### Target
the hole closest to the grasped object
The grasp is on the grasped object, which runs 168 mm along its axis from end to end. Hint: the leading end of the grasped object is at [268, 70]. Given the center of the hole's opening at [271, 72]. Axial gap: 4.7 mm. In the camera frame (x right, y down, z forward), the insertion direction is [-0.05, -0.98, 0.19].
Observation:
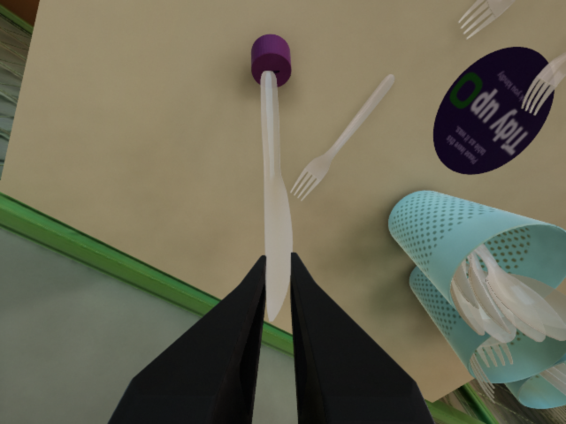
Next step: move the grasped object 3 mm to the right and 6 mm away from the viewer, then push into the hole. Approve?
No. Swing the grasped object's tail end 6° away from the viewer, pivoting on its leading end. Then make that move, and slide it straight in.
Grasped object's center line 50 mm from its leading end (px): [270, 126]
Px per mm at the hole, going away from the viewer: 1.1
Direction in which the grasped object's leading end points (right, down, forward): [-0.06, -0.95, 0.30]
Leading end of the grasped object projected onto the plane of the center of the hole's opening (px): [267, 65]
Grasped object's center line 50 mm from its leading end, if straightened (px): [270, 131]
